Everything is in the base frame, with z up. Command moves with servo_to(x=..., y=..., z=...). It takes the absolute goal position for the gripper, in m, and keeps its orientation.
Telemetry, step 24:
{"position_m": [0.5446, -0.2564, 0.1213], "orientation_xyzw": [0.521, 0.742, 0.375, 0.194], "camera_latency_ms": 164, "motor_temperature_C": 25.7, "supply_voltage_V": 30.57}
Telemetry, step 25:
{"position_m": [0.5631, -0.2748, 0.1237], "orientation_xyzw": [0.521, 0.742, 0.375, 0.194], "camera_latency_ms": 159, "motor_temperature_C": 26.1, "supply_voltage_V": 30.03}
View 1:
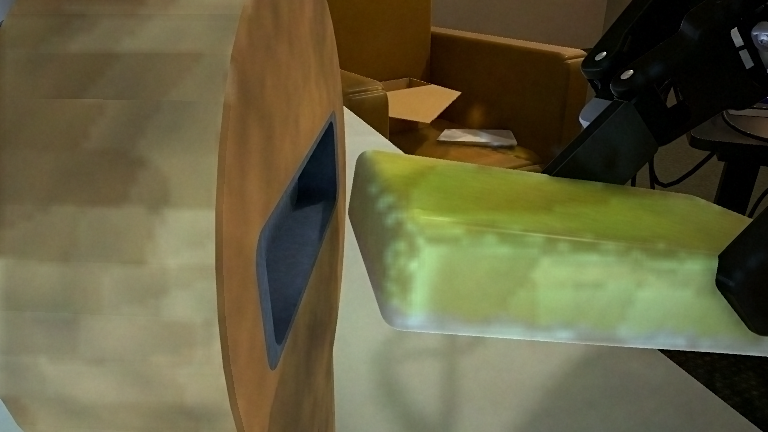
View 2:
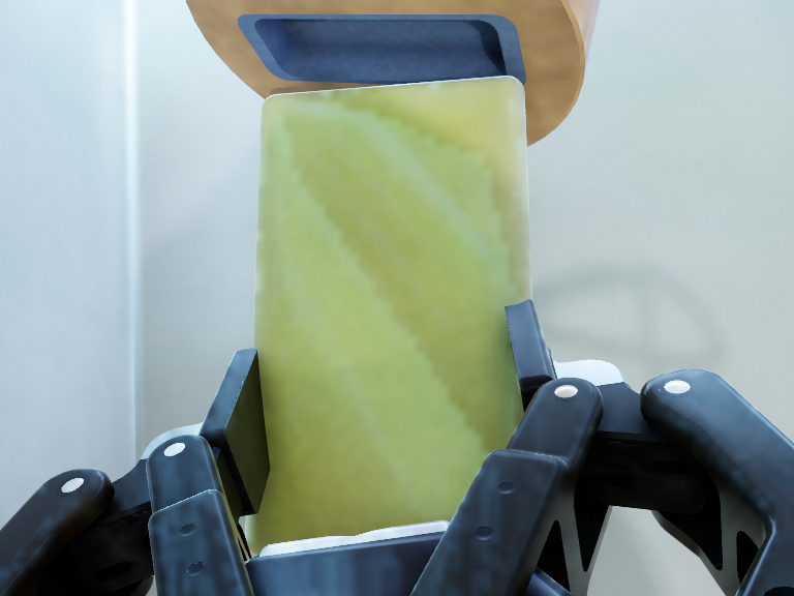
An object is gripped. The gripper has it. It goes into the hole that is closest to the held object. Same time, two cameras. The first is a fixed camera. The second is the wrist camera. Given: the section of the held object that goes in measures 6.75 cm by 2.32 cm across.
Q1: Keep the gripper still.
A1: servo_to(x=0.5631, y=-0.2748, z=0.1237)

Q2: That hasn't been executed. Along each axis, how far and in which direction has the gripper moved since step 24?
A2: [0.0185, -0.0184, 0.0024]

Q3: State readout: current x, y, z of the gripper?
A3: [0.5631, -0.2748, 0.1237]
